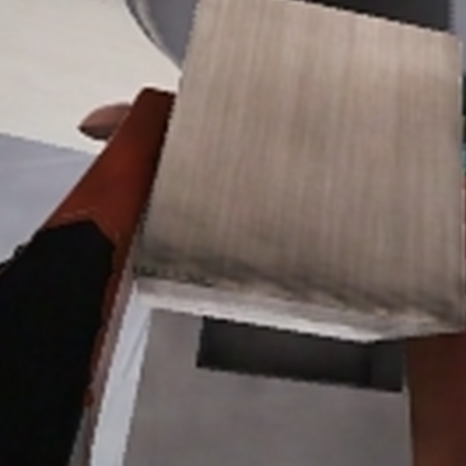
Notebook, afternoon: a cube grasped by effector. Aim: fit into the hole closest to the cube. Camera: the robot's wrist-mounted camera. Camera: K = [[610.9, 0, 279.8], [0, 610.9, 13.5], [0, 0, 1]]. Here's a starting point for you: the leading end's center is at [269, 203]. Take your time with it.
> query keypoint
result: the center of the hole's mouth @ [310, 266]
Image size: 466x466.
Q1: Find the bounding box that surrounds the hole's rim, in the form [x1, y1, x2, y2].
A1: [195, 153, 405, 394]
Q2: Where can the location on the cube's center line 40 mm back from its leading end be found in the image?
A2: [311, 150]
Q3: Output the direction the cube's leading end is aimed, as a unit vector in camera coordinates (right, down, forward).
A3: [-0.19, 0.49, 0.85]
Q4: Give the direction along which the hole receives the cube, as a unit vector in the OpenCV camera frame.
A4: [-0.18, 0.45, 0.88]
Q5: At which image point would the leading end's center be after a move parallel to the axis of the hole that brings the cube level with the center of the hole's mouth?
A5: [252, 222]
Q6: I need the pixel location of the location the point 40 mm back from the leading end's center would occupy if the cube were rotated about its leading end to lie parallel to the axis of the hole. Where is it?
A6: [307, 161]
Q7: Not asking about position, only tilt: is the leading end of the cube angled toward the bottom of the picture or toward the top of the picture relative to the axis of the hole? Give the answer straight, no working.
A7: Down
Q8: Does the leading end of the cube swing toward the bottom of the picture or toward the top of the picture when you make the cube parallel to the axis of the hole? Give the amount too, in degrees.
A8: Up, 3°
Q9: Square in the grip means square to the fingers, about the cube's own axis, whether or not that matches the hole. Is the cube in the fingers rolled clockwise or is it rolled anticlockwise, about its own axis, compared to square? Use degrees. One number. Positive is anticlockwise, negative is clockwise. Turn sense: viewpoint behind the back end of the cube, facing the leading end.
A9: -1
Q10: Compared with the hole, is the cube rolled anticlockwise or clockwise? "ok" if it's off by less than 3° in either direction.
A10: ok
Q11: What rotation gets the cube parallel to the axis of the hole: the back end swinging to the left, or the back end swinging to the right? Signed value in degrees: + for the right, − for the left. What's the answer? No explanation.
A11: -1
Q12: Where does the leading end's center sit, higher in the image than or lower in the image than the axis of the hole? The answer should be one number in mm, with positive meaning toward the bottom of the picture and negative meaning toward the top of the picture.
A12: -10.6
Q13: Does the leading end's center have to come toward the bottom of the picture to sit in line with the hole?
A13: Yes
